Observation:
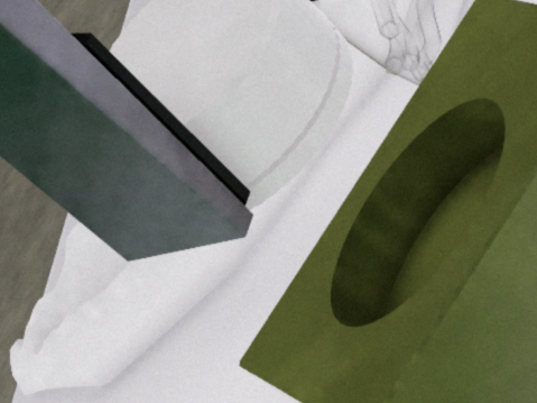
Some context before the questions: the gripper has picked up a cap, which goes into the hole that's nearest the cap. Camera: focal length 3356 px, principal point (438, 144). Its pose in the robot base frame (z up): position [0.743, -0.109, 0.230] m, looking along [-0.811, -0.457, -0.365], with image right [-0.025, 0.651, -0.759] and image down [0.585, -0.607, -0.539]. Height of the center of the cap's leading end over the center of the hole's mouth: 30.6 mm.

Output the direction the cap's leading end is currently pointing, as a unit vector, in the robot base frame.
[-0.11, -0.21, -0.97]
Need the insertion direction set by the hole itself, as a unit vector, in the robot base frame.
[0.00, 0.00, -1.00]
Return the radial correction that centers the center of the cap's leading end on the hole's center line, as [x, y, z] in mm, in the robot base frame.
[-2.9, 2.0, 0.0]
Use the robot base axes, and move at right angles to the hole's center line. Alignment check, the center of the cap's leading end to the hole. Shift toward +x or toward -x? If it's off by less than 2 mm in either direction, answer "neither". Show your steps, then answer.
Move toward the bottom of the picture ≈ -3.2 mm, along [0.51, -0.86, 0.00]
Move further from the camera ≈ 1.5 mm, along [-0.86, -0.51, 0.00]
x: -3.2 × 0.51 + 1.5 × -0.86 = -2.9 mm
=> -x
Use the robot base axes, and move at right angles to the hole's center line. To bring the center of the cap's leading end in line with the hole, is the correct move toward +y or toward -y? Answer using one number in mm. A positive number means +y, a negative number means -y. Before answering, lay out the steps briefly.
Move toward the bottom of the picture ≈ -3.2 mm, along [0.51, -0.86, 0.00]
Move further from the camera ≈ 1.5 mm, along [-0.86, -0.51, 0.00]
y: -3.2 × -0.86 + 1.5 × -0.51 = 2.0 mm
=> 2.0
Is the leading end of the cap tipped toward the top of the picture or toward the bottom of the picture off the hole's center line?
Down
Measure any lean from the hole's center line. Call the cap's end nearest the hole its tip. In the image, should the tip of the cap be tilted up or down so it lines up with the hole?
up
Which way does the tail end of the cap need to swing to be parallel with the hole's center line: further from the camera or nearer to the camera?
Further
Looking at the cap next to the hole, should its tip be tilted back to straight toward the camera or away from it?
Its tip should be tilted back toward the camera.
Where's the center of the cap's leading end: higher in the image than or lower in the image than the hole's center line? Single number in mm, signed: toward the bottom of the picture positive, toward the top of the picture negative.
3.2
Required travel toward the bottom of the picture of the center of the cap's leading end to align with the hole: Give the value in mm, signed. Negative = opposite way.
-3.2
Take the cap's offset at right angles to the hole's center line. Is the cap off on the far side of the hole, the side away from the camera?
No
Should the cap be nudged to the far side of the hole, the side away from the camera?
Yes
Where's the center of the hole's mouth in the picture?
(416, 211)
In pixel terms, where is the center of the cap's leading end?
(255, 124)
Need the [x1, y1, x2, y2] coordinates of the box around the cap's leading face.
[160, 25, 354, 226]
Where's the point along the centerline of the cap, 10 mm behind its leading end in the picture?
(214, 85)
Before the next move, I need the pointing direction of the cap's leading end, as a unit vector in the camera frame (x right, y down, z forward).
[0.60, 0.59, 0.54]
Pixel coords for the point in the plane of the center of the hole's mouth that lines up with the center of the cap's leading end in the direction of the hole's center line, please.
(407, 230)
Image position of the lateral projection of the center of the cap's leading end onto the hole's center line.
(265, 105)
